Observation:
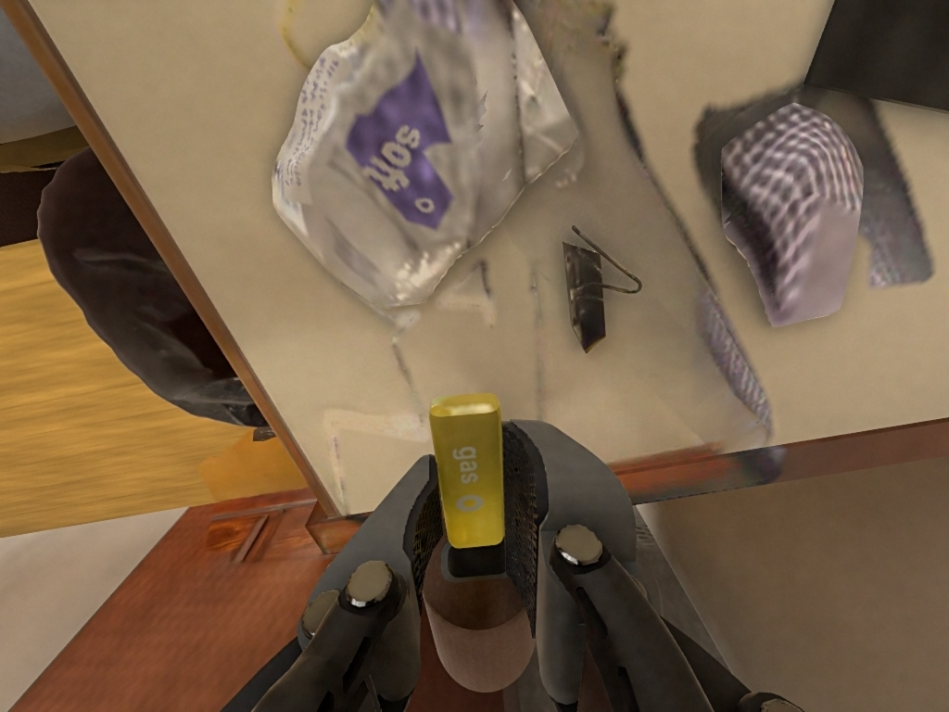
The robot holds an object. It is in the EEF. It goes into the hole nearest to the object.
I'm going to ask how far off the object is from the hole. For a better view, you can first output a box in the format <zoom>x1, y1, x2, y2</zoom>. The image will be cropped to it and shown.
<zoom>350, 300, 650, 600</zoom>
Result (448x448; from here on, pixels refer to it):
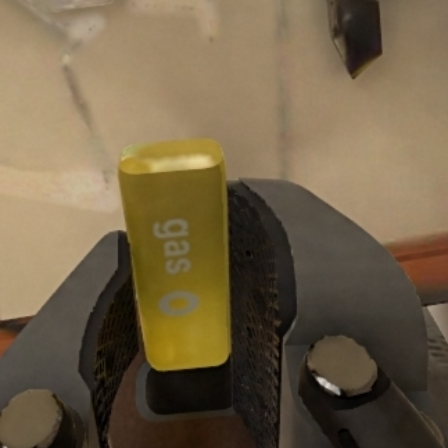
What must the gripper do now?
Move the object 6.6 mm nearer to the camera. Then slide it straight in.
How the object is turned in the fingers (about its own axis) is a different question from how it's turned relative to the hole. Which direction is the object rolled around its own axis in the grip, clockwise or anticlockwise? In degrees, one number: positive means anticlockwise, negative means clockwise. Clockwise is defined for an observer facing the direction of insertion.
0
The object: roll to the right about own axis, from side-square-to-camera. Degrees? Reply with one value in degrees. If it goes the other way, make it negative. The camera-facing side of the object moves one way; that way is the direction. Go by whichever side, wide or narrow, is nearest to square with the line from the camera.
-1
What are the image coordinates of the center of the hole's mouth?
(191, 384)
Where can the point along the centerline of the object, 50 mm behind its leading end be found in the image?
(174, 196)
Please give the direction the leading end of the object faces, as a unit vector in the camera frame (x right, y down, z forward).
[0.06, 0.89, 0.44]
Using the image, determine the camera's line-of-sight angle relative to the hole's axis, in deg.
30°
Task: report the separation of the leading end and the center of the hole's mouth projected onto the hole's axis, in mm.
3.0 mm
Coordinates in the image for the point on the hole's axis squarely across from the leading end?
(191, 377)
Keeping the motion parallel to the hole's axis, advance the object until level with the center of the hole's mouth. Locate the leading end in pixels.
(189, 358)
